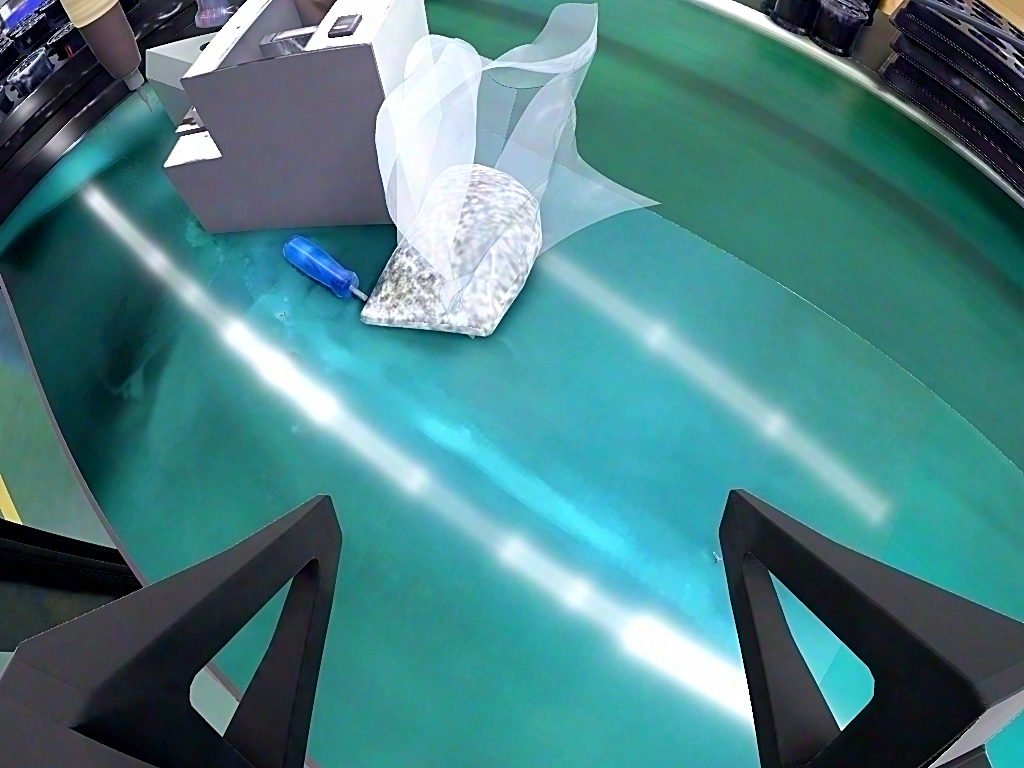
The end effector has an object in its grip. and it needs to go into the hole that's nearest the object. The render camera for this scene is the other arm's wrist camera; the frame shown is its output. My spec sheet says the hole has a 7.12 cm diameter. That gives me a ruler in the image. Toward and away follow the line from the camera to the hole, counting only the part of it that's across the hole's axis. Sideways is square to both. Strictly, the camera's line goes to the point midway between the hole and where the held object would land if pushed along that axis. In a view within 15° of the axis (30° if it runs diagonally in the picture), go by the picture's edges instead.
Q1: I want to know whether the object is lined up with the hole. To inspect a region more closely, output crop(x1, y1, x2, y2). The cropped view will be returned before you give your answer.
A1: crop(160, 0, 280, 120)
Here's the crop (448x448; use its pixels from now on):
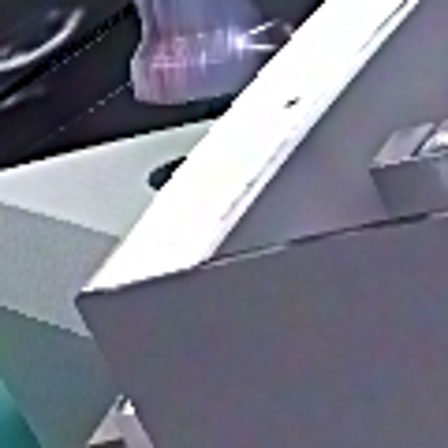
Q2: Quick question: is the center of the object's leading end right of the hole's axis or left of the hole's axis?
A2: left
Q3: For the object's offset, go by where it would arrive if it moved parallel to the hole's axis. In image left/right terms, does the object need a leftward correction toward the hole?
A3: No
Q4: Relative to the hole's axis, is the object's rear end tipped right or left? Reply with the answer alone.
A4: left
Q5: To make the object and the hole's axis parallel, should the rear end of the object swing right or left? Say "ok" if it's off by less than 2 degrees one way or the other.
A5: right
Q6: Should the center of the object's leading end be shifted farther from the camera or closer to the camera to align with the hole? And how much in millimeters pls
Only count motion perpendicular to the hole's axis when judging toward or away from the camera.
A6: Unclear from this view: somewhere between 5 mm farther and 25 mm farther. I'd look again from closer, or from another side.
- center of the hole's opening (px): (267, 171)
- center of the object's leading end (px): (258, 72)
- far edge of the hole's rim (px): (268, 144)
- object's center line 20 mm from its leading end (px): (253, 6)
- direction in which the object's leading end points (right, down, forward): [-0.12, 0.64, 0.76]
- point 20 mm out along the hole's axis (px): (272, 107)
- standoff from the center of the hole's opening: 33 mm
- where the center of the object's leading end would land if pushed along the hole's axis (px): (249, 181)
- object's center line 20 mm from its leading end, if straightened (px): (265, 5)
